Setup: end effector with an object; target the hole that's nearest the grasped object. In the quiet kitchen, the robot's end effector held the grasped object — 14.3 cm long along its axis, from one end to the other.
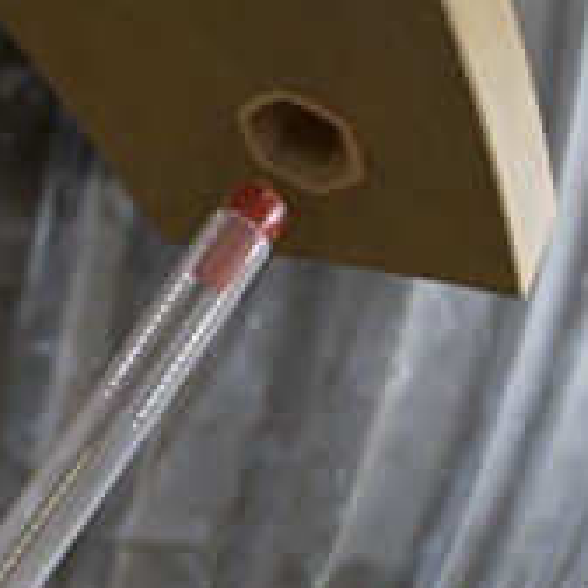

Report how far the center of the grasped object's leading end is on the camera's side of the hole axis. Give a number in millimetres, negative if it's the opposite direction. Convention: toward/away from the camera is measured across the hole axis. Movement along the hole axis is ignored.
-2.3
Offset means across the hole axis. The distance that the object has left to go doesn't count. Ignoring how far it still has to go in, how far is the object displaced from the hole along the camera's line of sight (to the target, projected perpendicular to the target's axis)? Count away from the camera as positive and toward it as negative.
+2.3 mm
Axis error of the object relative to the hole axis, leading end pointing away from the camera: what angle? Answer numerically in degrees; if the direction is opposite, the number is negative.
-12
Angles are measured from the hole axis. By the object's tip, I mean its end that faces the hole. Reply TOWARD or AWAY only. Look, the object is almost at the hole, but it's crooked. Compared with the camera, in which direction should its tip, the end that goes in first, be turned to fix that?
AWAY
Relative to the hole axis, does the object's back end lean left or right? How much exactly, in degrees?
0°
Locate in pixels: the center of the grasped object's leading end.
(266, 193)
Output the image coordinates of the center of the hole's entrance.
(299, 143)
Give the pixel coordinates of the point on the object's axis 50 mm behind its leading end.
(26, 545)
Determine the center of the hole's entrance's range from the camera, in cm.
10.1 cm
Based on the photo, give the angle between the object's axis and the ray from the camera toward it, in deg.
66°
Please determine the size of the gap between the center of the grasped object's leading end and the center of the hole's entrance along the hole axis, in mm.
7.7 mm
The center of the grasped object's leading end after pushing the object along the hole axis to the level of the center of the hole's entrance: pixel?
(292, 153)
